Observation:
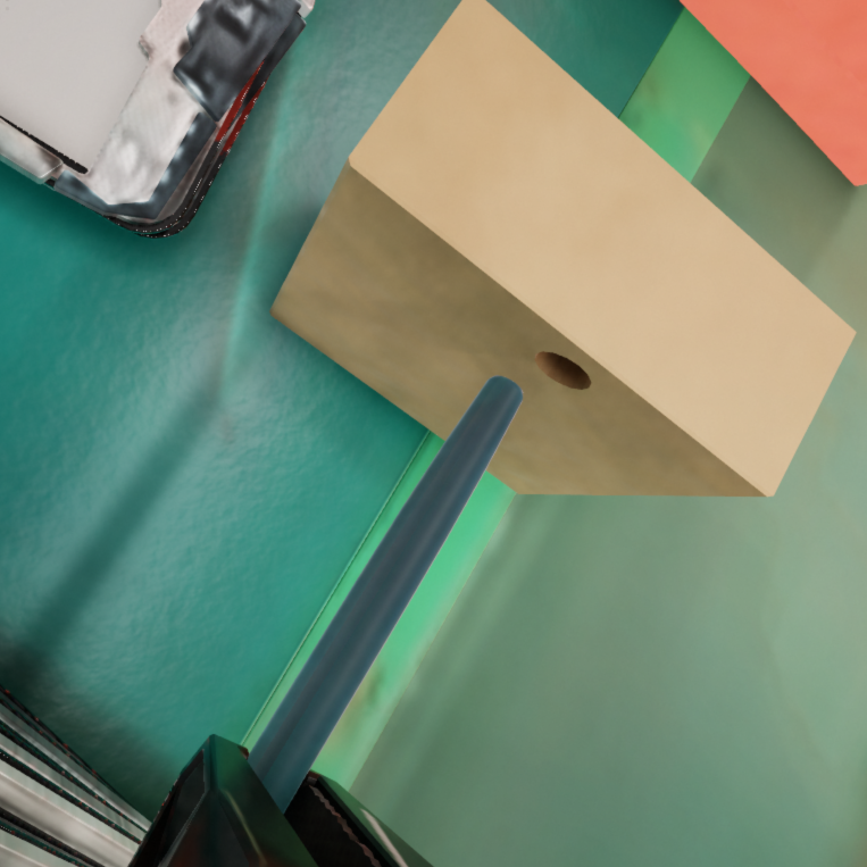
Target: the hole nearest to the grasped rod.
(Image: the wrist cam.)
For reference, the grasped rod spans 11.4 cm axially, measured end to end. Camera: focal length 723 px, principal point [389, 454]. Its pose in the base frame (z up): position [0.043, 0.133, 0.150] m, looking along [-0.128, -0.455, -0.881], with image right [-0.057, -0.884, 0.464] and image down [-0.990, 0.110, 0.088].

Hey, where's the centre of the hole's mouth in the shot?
[562, 370]

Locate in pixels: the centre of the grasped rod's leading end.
[509, 383]

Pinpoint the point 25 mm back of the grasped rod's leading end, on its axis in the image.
[408, 549]

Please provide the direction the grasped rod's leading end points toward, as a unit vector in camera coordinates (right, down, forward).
[0.52, -0.83, 0.20]

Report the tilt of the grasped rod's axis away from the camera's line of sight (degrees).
69

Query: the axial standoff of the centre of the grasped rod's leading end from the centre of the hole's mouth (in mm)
7.0

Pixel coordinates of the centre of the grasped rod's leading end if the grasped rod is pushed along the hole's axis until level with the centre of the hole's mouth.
[536, 339]

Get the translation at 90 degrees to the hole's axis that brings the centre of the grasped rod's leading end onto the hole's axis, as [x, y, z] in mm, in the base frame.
[-4.4, -5.1, -1.0]

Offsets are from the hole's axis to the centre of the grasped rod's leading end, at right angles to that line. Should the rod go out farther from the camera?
Yes

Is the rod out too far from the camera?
No

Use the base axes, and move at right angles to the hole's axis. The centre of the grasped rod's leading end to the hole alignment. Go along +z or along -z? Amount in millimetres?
1.0 mm -z

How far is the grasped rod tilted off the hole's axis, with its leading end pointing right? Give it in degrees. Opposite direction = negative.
0

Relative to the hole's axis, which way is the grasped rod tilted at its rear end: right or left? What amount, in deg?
0°

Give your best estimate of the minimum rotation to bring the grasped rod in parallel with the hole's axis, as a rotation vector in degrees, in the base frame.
[0, 0, 0]
